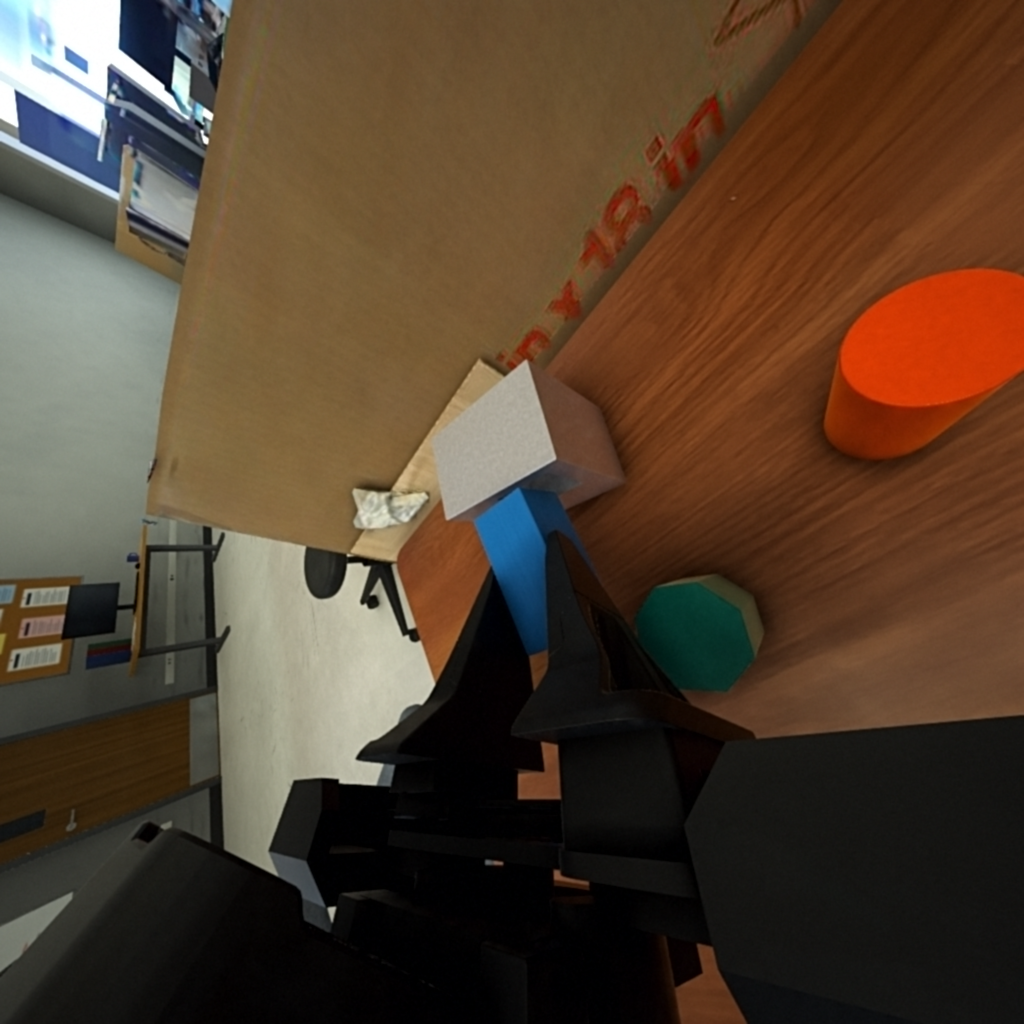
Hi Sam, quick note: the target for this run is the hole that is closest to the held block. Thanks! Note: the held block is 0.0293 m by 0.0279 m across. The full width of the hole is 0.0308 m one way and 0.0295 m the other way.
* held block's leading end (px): (515, 505)
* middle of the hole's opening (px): (541, 491)
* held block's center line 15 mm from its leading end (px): (528, 535)
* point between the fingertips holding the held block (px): (527, 554)
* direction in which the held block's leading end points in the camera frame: [-0.39, -0.87, 0.30]
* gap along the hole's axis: 5.0 mm
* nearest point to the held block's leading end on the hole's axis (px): (543, 501)
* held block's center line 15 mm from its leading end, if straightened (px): (523, 537)
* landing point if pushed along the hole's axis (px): (512, 494)
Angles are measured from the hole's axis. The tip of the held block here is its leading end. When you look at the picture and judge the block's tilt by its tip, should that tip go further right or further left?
The tip should go further right.
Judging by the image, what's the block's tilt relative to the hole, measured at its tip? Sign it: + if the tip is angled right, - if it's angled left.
-10°
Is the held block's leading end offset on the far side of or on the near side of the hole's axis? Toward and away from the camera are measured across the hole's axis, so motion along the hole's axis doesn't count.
near side
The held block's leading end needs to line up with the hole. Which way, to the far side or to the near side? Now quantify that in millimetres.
5.6 mm to the far side
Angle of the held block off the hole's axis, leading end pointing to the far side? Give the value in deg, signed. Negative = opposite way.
1
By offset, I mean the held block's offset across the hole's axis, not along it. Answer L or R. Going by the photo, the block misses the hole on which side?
L
